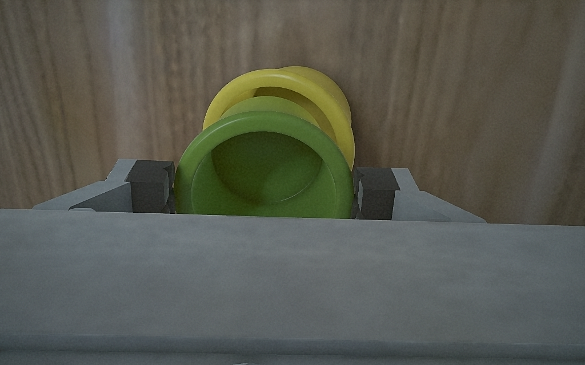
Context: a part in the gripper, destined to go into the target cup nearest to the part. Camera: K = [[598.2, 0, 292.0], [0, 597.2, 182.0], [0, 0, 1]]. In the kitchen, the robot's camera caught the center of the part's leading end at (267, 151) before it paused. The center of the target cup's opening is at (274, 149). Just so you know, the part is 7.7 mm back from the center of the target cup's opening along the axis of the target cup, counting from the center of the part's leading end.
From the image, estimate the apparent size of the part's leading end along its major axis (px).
117

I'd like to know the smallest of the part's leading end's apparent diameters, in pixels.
108

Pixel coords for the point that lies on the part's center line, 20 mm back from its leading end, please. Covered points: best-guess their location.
(265, 176)

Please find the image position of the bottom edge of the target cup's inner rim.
(275, 206)

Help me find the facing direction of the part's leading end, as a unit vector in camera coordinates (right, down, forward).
[-0.01, -0.42, 0.91]

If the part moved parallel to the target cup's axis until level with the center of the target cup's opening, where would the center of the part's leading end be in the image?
(273, 144)

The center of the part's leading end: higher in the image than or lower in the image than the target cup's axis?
Higher

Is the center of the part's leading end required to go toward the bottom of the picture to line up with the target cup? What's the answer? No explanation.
Yes

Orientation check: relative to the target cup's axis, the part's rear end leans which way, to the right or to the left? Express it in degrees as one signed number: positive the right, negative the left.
15

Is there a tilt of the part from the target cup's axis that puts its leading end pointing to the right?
No

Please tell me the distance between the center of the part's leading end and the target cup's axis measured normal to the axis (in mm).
1.9
